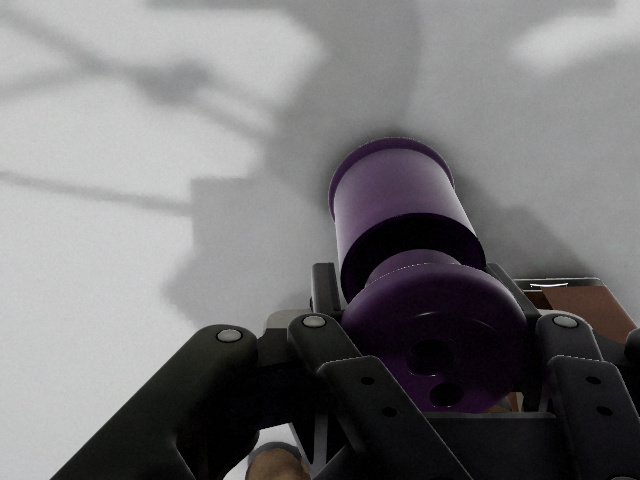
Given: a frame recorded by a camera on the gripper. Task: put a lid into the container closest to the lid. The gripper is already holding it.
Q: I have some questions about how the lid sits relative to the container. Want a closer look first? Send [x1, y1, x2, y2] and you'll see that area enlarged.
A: [290, 130, 550, 390]
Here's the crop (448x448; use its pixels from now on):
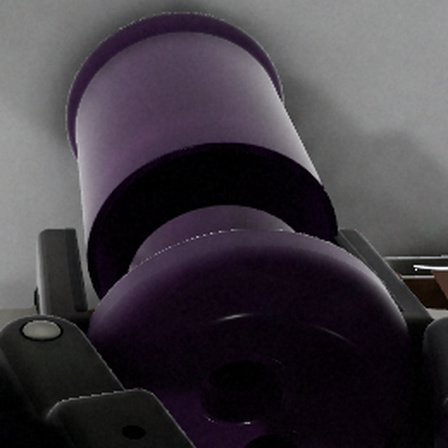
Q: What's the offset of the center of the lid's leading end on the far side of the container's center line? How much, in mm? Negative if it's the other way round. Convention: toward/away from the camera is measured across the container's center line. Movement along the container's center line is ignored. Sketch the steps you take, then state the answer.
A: Leading end at [218, 281], container at [212, 252]
Gap along the axis ≈ 11.5 mm
Pushed straight in, it lands at [206, 241]
Its miss has a component of 12.6 px to the near side
Scale that way ≈ 4.81 px/mm
Offset = 12.6 / 4.81 = 2.6 mm
So: -2.6
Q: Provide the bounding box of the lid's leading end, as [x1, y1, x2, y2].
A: [127, 205, 310, 350]
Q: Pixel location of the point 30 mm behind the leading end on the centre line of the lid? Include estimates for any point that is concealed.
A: [253, 420]
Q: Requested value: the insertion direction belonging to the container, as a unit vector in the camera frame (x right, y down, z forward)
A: [-0.02, -0.52, 0.86]
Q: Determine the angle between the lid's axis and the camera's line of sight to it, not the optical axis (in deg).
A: 39°
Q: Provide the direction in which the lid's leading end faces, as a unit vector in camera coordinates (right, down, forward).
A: [-0.02, -0.53, 0.84]
